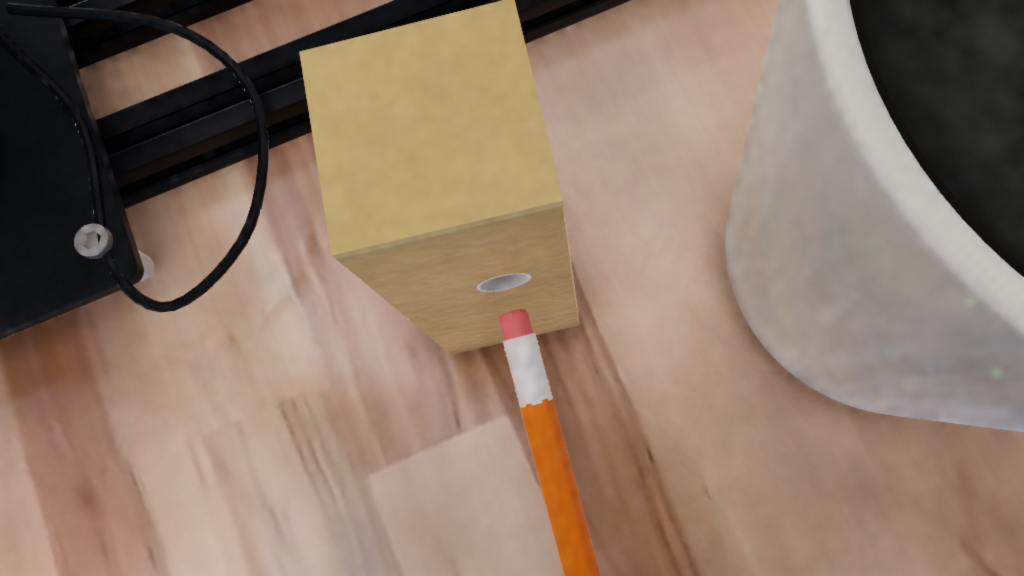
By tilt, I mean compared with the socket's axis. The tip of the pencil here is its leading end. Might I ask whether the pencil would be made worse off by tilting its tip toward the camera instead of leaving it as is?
Yes

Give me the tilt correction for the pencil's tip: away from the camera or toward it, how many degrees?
Away from the camera, 10°

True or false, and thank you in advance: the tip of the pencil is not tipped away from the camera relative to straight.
True

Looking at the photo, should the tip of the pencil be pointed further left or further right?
It should be pointed further right.

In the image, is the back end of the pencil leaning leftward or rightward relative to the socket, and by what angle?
Rightward, 3°

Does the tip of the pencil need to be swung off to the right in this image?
Yes.
